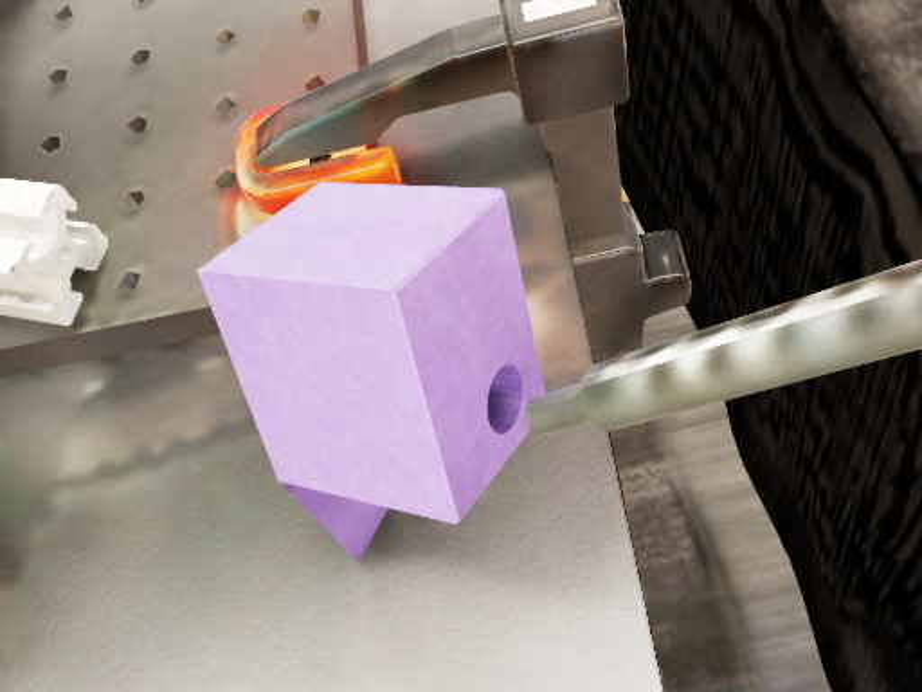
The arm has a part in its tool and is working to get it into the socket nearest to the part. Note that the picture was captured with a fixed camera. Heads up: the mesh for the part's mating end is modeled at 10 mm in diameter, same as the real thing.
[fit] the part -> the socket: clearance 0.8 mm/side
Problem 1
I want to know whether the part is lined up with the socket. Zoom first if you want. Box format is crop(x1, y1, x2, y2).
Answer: crop(400, 230, 790, 620)
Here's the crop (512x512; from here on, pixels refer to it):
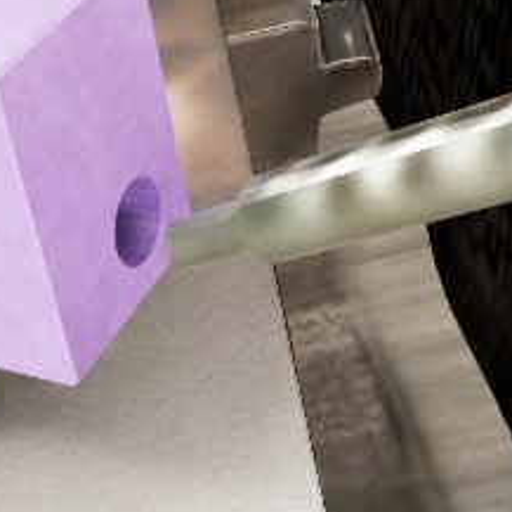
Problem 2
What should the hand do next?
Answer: Tilt the part's tail end 20° down in the image and 14° away from the camera, pivoting on its leading end. Move the part 1.9 mm up in the image and 5.0 mm away from the camera. Then guide it straight in.
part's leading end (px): [181, 244]
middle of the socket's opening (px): [138, 221]
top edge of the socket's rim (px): [145, 176]
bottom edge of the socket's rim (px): [130, 268]
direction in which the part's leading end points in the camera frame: [-0.70, 0.26, 0.66]
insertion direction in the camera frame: [-0.84, -0.11, 0.53]
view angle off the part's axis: 51°
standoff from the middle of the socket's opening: 9.1 mm
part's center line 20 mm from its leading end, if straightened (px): [340, 271]
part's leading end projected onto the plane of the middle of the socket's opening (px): [116, 233]
